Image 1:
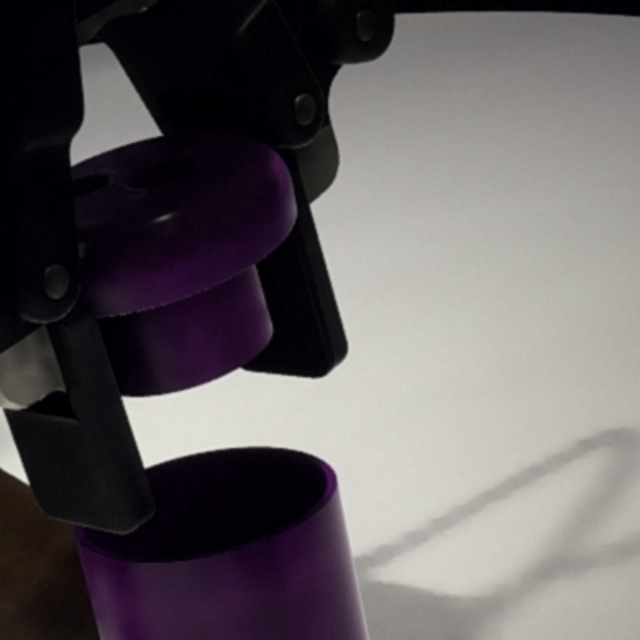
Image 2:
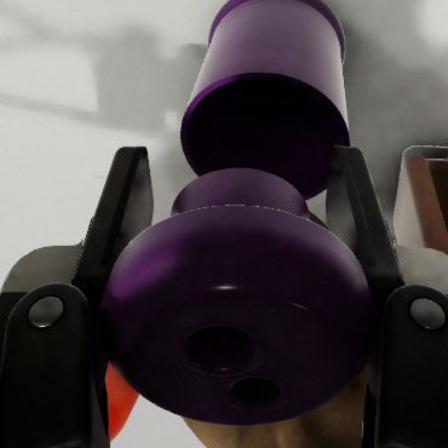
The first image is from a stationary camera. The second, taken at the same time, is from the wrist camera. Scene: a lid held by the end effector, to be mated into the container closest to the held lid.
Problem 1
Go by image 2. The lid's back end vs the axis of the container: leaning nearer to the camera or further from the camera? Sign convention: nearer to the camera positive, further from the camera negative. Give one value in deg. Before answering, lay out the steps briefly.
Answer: Leading end at (240, 221)
30 mm back along its center line: (236, 368)
If it were straight, that would be at (217, 367)
The difference has a component of 1.9 px nearer to the camera
At about 3.56 px/mm, that's 1.9 / 3.56 = 0.5 mm
Its back end leans asin(0.5 / 30) = 1° that way, so its leading end points further from the camera
=> 1

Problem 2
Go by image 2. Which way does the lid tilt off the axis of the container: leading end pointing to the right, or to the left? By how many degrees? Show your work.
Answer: Leading end at (240, 221)
30 mm back along its center line: (236, 368)
If it were straight, that would be at (217, 367)
The difference has a component of 19.0 px to the right
At about 6.39 px/mm, that's 19.0 / 6.39 = 3.0 mm
Its back end leans asin(3.0 / 30) = 6° that way, so its leading end points to the left
=> 6° left

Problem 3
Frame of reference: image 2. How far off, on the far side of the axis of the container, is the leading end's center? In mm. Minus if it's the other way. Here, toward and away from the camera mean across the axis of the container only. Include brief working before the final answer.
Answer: Image 2: leading end at (240, 221), container at (263, 145)
Image 1: leading end at (181, 351), container at (203, 501)
Let g be the gap along the axis, d the offset away from image 2's camera, and s the offset to the right in image 2
s ≈ -2.8 mm
In image 2 it looks 16.2 mm out along the axis: 0.63 g + 0.77 d + 0.01 s = 16.2
In image 1 it looks 23.8 mm out along the axis: 0.92 g + 0.31 d - 0.24 s = 23.8
Solving: g = 24.9 mm, d = 0.7 mm
=> 0.7
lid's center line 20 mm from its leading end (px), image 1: (147, 237)
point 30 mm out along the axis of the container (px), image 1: (164, 329)
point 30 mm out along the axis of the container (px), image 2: (251, 240)
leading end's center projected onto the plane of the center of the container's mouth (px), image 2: (252, 145)
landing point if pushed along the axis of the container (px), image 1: (213, 494)

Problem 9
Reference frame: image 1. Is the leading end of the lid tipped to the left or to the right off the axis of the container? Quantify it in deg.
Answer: 4° right

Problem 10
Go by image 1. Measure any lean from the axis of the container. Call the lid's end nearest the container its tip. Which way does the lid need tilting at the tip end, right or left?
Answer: Left
